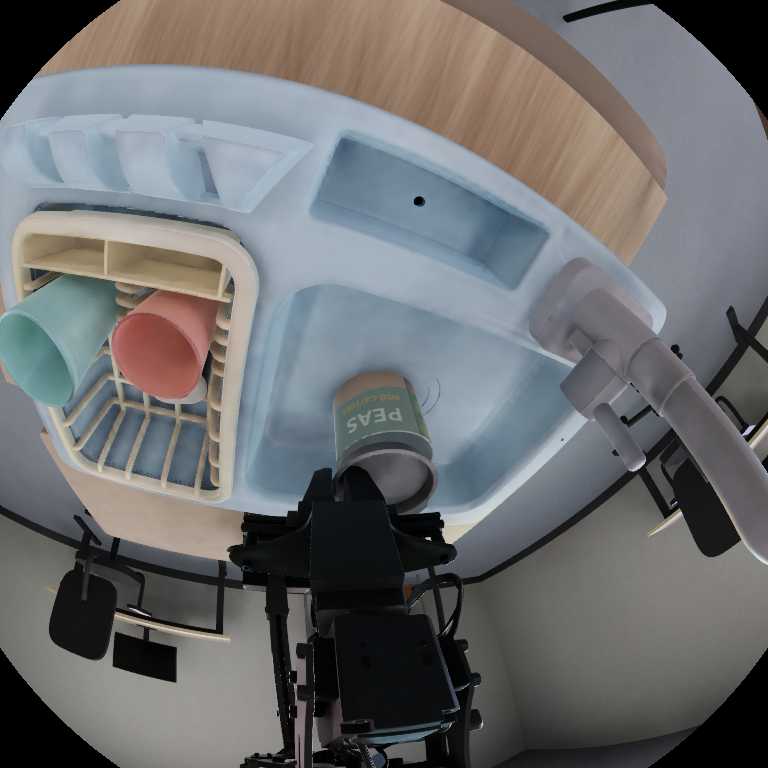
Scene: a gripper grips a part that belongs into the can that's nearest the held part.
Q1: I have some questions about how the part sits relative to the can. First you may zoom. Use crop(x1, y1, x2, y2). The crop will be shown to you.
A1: crop(280, 390, 460, 570)
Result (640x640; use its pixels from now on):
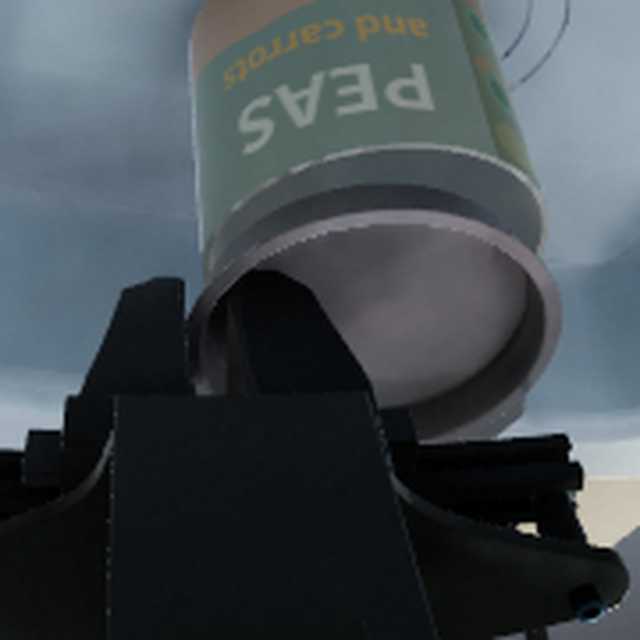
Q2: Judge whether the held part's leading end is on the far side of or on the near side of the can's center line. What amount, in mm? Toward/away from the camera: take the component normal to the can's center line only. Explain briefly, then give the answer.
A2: Leading end at (367, 307), can at (377, 257)
Gap along the axis ≈ 6.7 mm
Pushed straight in, it lands at (362, 277)
Its miss has a component of 16.2 px to the far side
Scale that way ≈ 3.03 px/mm
Offset = 16.2 / 3.03 = 5.3 mm
So: Far side, 5.3 mm
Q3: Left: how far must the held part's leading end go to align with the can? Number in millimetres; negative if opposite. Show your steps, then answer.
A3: Leading end at (367, 307), can at (377, 257)
Gap along the axis ≈ 6.7 mm
Pushed straight in, it lands at (362, 277)
Its miss has a component of 18.6 px left
Scale that way ≈ 5.53 px/mm
Offset = 18.6 / 5.53 = 3.4 mm
So: -3.4
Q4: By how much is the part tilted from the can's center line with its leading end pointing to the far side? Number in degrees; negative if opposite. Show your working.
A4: Leading end at (367, 307)
10 mm back along its center line: (374, 349)
If it were straight, that would be at (376, 355)
The difference has a component of 5.2 px to the near side
At about 2.79 px/mm, that's 5.2 / 2.79 = 1.9 mm
Its rear end leans asin(1.9 / 10) = 11° that way, so its leading end points to the far side
So: 11
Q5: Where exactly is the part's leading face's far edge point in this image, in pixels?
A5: (386, 405)
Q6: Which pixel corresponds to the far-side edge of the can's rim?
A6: (391, 340)
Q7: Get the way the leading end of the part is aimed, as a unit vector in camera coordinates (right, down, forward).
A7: [-0.13, -0.51, 0.85]
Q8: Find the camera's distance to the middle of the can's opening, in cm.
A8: 20.6 cm
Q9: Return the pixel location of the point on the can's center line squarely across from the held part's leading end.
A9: (383, 288)
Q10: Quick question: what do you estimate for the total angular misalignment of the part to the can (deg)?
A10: 11 degrees
